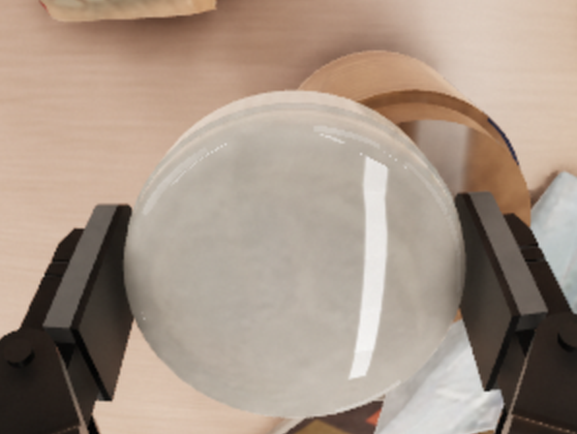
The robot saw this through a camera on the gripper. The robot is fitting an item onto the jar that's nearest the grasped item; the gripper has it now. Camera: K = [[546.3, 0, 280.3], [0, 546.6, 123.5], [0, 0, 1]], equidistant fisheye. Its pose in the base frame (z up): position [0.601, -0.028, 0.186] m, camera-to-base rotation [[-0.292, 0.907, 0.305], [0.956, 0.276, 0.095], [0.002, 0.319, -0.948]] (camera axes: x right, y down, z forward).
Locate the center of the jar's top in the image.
(415, 240)

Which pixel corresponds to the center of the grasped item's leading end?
(294, 242)

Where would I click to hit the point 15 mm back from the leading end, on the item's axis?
(294, 273)

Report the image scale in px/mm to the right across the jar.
4.1

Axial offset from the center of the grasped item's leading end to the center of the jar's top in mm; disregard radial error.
5 mm

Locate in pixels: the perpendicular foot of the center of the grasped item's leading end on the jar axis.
(420, 251)

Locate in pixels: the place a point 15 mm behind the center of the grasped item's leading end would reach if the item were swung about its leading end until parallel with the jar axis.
(296, 280)

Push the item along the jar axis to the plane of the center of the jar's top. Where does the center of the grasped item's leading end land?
(293, 231)

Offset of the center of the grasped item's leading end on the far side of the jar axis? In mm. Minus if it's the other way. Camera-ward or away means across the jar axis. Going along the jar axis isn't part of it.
-11

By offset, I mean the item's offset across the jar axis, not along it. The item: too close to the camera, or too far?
Too close

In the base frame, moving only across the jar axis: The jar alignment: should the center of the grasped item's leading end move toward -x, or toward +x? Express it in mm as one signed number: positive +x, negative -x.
-6

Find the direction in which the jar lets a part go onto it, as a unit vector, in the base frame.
[0.00, 0.00, -1.00]

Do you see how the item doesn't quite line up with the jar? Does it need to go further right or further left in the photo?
It needs to go further right.

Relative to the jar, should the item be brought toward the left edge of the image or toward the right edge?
It should be brought toward the right edge.

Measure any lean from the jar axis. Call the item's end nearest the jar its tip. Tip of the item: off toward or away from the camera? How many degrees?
Away, 6°

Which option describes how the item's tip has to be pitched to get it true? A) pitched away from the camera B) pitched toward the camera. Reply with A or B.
B

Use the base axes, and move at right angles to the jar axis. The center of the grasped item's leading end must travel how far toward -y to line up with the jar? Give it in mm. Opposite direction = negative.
-29

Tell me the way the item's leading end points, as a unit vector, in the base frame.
[0.09, 0.05, -0.99]
